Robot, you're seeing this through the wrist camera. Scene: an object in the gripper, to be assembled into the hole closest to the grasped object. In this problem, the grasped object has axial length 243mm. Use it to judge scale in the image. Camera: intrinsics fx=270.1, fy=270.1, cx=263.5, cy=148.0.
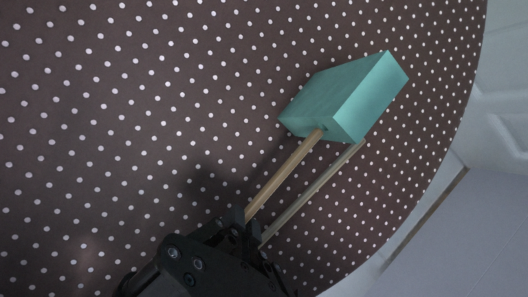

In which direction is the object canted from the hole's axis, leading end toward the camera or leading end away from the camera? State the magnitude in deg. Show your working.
If it were straight, the object would be seen about 71° from end-on
It's seen about 75° from end-on
Its rear end leans 75 - 71 = 4° away from the camera, so its leading end points toward the camera
Answer: Toward, 4°
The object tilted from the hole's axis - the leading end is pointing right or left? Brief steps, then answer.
Leading end at (320, 129)
50 mm back along its center line: (266, 192)
If it were straight, that would be at (268, 193)
The difference has a component of 2.4 px left
At about 1.7 px/mm, that's 2.4 / 1.7 = 1.4 mm
Its rear end leans asin(1.4 / 50) = 2° that way, so its leading end points right
Answer: Right
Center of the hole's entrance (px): (322, 126)
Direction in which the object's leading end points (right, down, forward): [0.66, -0.75, 0.07]
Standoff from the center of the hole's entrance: 1.9 mm
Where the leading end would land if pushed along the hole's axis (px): (322, 127)
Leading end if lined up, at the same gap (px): (321, 129)
